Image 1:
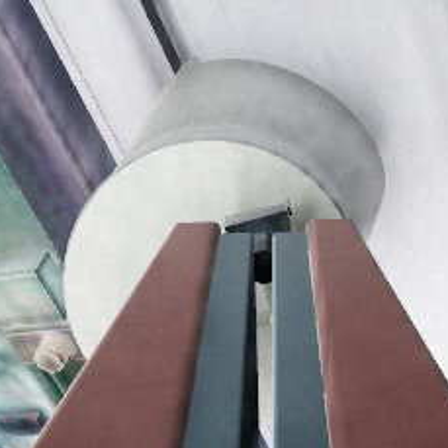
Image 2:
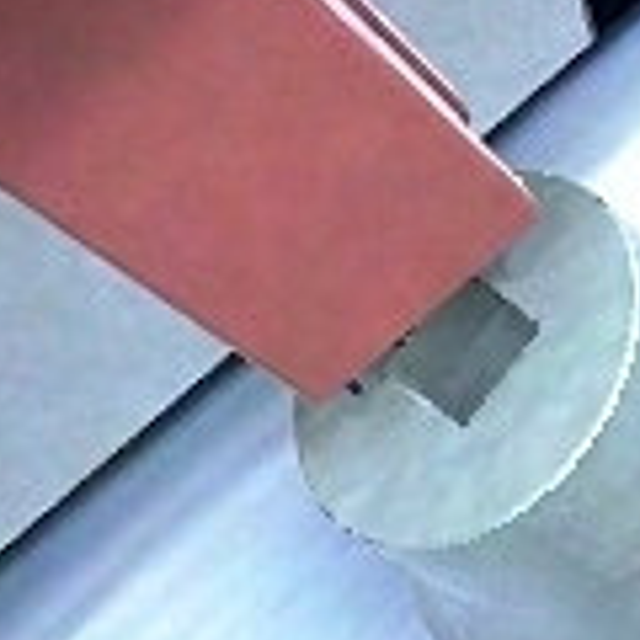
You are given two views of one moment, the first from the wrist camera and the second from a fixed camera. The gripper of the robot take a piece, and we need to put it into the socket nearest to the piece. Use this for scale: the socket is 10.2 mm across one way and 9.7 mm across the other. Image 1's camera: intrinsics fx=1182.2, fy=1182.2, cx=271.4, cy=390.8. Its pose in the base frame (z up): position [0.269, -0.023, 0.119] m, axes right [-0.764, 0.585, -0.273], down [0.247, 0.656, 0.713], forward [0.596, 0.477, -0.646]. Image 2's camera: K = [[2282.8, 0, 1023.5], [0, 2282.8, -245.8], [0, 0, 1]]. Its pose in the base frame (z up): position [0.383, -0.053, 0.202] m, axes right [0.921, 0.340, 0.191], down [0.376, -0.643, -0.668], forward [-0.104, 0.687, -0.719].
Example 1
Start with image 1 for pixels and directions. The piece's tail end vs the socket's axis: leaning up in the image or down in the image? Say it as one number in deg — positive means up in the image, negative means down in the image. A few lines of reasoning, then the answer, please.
Leading end at (264, 232)
10 mm back along its center line: (264, 265)
If it were straight, that would be at (262, 253)
The difference has a component of 11.1 px down in the image
At about 10.97 px/mm, that's 11.1 / 10.97 = 1.0 mm
Its tail end leans asin(1.0 / 10) = 6° that way, so its leading end points up in the image
Final answer: -6

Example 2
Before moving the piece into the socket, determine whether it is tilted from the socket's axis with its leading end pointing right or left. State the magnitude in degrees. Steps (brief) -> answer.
Leading end at (264, 232)
10 mm back along its center line: (264, 265)
If it were straight, that would be at (262, 253)
The difference has a component of 1.9 px right
At about 11.15 px/mm, that's 1.9 / 11.15 = 0.2 mm
Its tail end leans asin(0.2 / 10) = 1° that way, so its leading end points left
Final answer: left, 1°

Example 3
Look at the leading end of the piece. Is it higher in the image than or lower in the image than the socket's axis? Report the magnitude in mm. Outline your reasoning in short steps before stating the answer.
Leading end at (264, 232), socket at (212, 291)
Gap along the axis ≈ 1.9 mm
Pushed straight in, it lands at (264, 229)
Its miss has a component of 62.2 px up in the image
Scale that way ≈ 9.85 px/mm
Offset = 62.2 / 9.85 = 6.3 mm
Final answer: higher, 6.3 mm

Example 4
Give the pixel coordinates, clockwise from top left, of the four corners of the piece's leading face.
(224, 216), (289, 198), (303, 249), (240, 266)

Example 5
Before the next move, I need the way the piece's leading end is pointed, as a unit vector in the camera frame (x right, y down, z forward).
[0.00, -0.41, 0.91]

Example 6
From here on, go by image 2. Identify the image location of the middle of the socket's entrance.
(461, 348)

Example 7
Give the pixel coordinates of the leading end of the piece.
(357, 350)

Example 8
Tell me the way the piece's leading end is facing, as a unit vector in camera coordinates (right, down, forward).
[0.29, 0.65, 0.70]

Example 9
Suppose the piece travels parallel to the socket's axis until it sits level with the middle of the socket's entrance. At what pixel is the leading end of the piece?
(371, 359)
